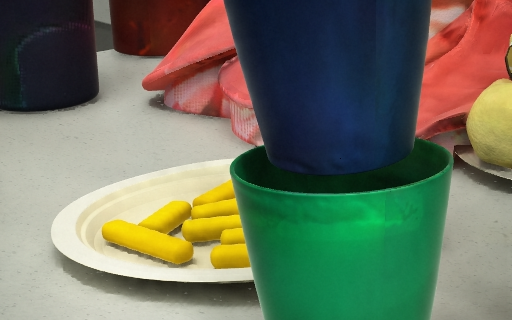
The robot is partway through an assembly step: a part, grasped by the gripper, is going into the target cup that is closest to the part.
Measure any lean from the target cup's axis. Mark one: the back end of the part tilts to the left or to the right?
left
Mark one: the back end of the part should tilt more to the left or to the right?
right
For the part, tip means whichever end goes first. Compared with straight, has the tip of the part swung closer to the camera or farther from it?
farther
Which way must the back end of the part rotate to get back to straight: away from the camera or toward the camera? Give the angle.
Away from the camera, 2.9°
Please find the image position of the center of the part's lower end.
(340, 151)
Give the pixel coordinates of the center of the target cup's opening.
(341, 161)
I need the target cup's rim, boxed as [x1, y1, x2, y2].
[234, 133, 448, 193]
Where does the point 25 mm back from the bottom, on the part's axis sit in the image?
(335, 83)
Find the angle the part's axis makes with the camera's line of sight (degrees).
71.5
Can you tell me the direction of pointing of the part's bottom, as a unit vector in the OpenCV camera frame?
[0.09, 0.94, 0.32]
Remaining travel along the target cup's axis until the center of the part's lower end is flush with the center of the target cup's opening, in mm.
3.6 mm
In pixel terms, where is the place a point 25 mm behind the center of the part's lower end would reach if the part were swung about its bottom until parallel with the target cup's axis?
(337, 82)
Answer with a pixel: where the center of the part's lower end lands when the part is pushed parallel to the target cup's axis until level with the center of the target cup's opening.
(341, 161)
